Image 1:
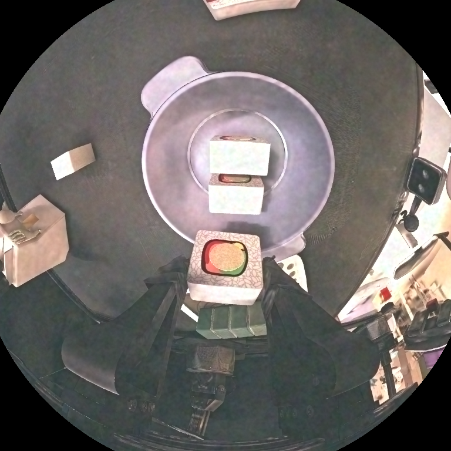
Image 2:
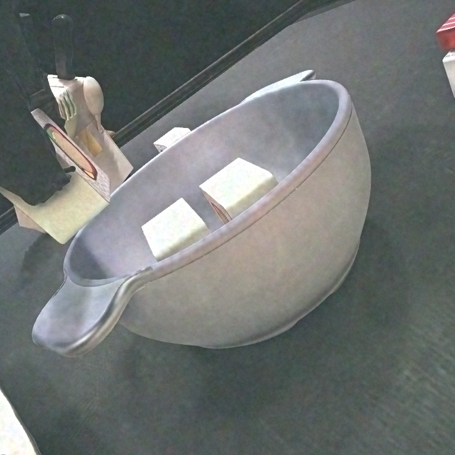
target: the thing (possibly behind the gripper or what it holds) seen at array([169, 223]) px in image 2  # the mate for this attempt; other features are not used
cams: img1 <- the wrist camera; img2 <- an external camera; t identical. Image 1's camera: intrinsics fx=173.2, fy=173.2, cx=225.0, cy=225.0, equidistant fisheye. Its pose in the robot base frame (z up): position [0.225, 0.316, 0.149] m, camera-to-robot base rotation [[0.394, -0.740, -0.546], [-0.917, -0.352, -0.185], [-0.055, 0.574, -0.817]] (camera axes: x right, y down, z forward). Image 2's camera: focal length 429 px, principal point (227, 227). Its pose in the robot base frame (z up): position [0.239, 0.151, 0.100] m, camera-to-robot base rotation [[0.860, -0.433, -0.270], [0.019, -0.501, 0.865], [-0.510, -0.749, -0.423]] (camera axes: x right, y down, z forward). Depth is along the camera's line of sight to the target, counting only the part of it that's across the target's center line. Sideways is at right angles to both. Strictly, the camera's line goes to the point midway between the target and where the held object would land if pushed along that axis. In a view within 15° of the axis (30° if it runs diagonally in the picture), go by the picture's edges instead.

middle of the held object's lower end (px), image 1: (229, 216)
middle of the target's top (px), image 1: (236, 200)
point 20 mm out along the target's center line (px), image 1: (236, 216)
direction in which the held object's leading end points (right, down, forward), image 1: [0.07, -0.67, 0.74]
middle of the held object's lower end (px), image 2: (139, 221)
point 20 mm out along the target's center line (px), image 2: (137, 182)
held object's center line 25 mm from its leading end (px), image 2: (91, 174)
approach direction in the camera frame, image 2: [0.51, 0.75, 0.42]
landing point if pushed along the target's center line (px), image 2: (149, 233)
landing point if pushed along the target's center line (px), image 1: (229, 211)
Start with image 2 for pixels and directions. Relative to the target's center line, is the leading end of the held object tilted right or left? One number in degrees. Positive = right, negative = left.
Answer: 7
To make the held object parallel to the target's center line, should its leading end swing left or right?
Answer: left
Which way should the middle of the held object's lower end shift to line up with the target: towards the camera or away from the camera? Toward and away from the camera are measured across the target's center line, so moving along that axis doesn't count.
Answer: towards
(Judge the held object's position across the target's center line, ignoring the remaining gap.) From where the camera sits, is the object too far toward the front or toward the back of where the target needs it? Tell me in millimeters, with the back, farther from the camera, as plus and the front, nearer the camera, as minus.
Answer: +4.7 mm
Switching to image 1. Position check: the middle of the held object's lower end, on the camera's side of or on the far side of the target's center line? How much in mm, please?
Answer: 8.5 mm to the far side
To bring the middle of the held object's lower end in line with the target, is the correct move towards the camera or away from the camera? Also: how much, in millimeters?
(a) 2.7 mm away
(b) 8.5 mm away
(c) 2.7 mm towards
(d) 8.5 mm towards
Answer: d
